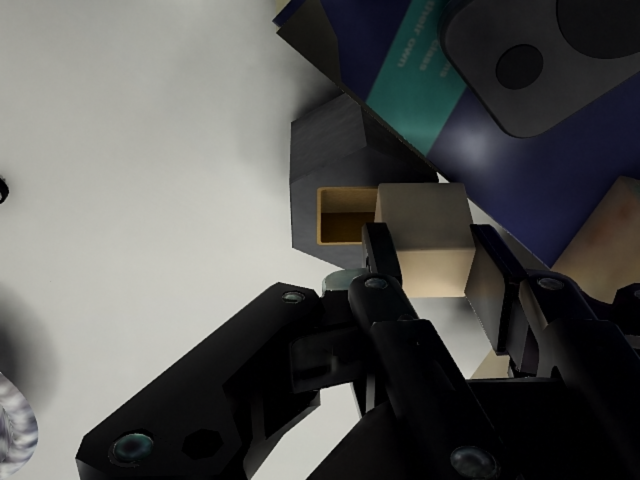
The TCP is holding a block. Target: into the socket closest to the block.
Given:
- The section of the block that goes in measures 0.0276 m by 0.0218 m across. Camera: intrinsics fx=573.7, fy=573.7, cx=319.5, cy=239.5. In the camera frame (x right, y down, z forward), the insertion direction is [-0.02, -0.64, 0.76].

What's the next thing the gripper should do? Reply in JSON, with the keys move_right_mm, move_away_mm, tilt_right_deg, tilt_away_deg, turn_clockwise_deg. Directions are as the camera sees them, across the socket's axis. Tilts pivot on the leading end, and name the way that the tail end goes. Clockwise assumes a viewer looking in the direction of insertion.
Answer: {"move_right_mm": -18.1, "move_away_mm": 4.1, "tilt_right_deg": 1, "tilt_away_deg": -6, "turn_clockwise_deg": 0}

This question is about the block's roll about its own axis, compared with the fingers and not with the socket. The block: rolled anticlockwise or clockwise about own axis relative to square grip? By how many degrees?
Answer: 1 degree clockwise

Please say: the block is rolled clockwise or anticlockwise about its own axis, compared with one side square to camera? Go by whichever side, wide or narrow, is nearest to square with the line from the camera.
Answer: Clockwise

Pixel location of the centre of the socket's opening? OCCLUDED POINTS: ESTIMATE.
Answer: (362, 216)

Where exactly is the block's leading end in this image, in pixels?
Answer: (416, 207)

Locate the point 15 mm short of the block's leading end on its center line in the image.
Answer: (423, 240)

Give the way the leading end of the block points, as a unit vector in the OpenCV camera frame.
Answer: [-0.03, -0.72, 0.70]

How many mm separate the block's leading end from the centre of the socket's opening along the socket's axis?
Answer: 6 mm

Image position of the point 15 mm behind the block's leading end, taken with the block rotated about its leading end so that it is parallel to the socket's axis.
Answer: (423, 236)

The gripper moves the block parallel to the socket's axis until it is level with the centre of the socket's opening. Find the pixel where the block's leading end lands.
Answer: (413, 196)
